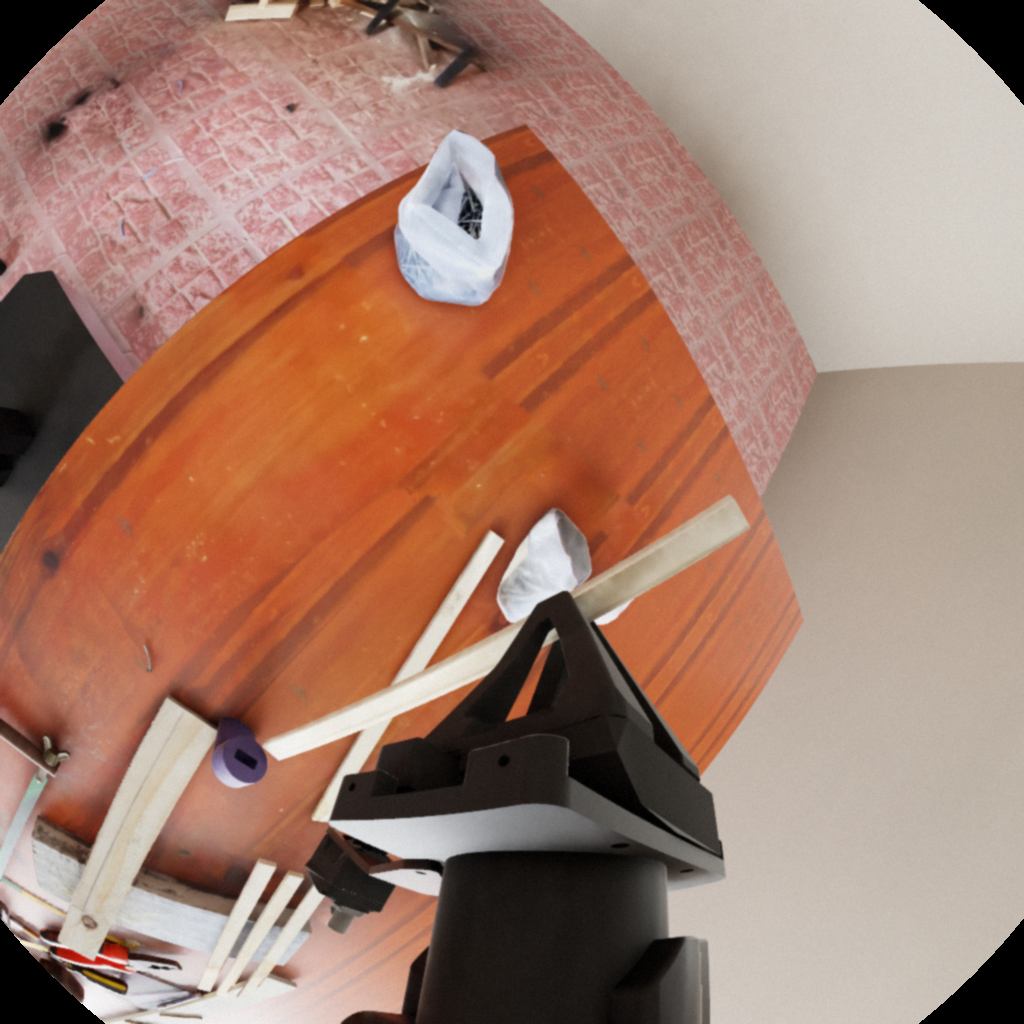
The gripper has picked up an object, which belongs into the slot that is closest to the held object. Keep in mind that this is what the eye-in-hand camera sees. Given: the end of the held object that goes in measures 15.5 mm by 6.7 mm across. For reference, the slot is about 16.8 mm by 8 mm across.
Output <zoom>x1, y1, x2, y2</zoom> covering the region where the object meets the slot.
<zoom>210, 710, 330, 830</zoom>
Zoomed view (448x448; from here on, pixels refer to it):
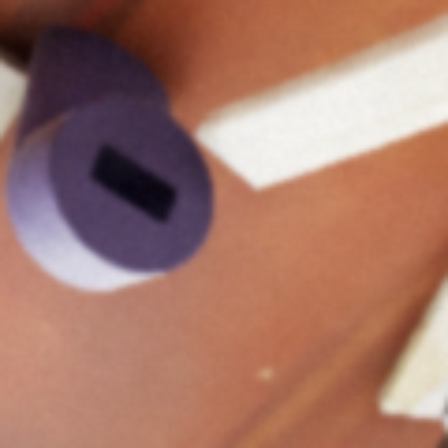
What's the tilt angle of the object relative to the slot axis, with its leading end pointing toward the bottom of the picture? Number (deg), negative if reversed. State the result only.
-1.2
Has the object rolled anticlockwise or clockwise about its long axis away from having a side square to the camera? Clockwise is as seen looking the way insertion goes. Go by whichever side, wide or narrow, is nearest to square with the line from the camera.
anticlockwise
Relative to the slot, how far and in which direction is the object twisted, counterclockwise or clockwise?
It's twisted 8.8° clockwise.
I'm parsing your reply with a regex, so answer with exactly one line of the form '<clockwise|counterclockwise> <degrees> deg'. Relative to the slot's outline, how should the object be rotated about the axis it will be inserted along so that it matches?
counterclockwise 8.8 deg
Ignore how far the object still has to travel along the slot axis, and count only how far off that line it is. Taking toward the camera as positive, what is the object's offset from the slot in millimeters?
-17.1 mm
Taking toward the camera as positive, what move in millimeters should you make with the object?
17.1 mm
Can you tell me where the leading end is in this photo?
(231, 151)
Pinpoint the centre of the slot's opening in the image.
(134, 184)
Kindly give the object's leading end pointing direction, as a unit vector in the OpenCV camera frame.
[-0.79, 0.52, 0.31]
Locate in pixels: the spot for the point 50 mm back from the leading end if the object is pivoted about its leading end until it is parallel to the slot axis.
(364, 91)
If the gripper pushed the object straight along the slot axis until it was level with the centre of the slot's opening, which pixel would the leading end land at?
(208, 161)
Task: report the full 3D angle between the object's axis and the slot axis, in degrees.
1.3 degrees
